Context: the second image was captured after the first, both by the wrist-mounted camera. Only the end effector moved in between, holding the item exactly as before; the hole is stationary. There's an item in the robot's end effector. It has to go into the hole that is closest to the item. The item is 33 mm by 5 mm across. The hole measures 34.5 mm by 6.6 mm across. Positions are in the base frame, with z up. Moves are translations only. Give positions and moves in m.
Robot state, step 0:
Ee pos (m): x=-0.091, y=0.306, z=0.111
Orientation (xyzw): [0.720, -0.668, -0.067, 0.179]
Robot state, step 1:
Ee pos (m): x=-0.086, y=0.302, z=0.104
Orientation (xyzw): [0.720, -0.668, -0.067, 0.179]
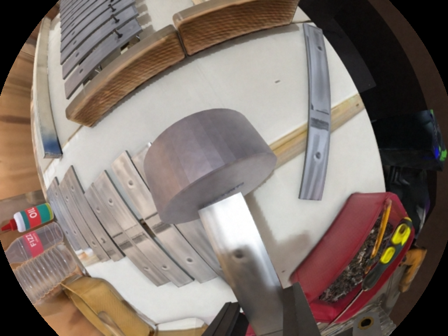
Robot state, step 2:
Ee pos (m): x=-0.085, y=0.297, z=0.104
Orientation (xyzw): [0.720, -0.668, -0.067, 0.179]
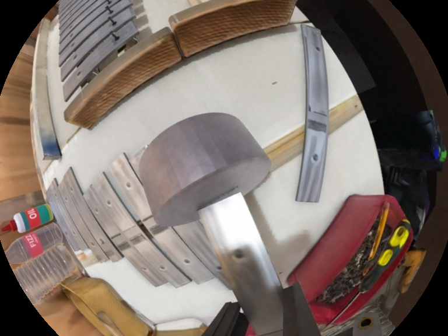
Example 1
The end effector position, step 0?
x=-0.091, y=0.306, z=0.111
